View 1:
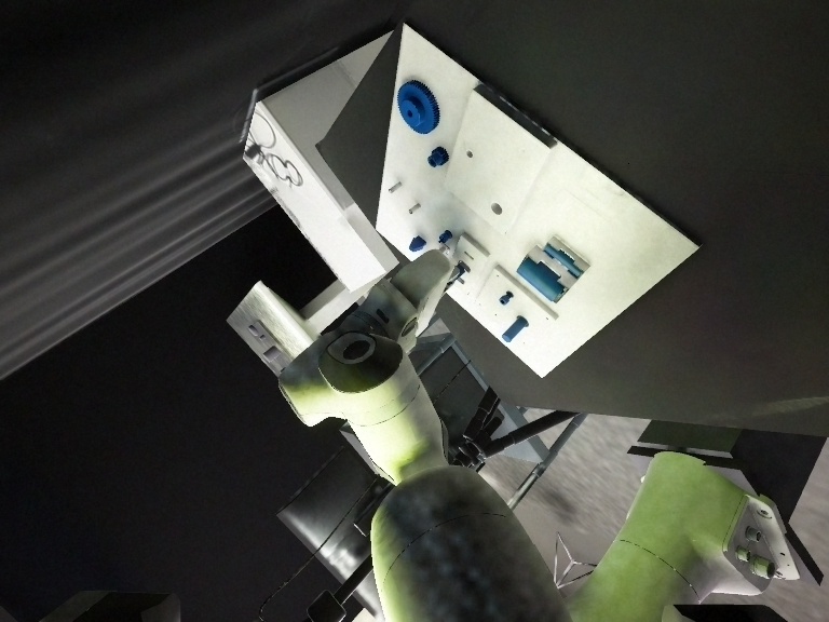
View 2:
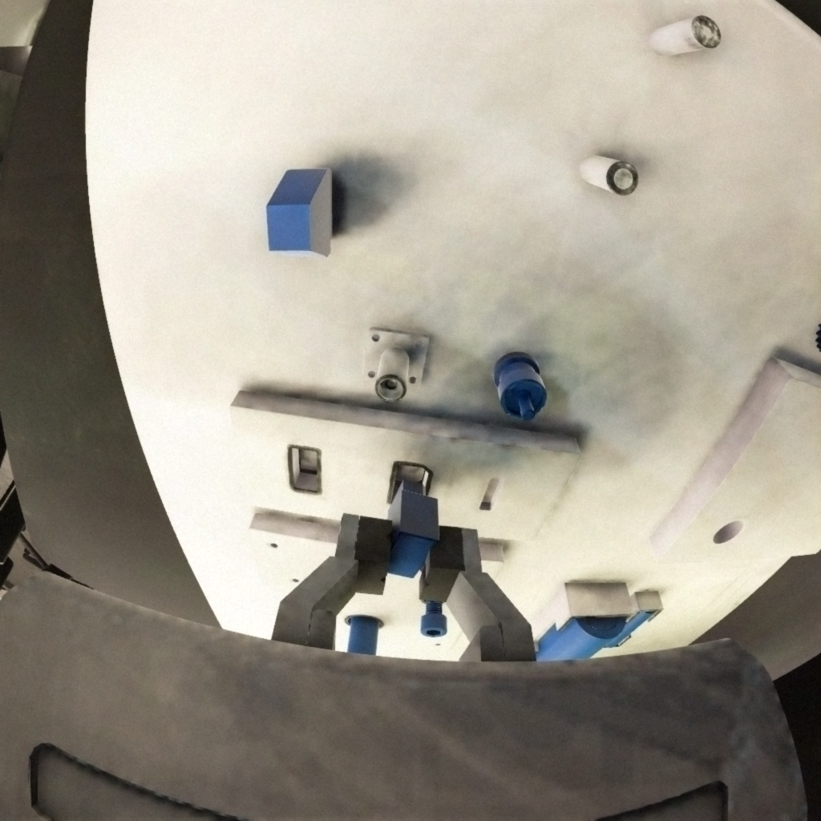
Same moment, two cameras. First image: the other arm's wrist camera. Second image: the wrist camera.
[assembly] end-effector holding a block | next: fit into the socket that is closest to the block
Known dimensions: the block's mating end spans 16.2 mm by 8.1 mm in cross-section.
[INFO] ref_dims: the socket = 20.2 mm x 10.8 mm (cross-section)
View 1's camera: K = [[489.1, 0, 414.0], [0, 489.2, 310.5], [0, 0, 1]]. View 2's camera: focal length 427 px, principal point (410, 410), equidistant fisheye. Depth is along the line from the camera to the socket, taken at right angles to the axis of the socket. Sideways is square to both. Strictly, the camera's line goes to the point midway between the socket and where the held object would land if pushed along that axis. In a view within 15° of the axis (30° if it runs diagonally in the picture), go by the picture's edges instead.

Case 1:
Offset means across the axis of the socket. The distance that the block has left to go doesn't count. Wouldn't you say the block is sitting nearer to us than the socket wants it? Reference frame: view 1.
No
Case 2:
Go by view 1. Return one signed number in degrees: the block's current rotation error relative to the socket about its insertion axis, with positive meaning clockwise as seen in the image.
12
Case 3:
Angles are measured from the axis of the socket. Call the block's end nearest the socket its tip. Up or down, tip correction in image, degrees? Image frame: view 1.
Up 3°
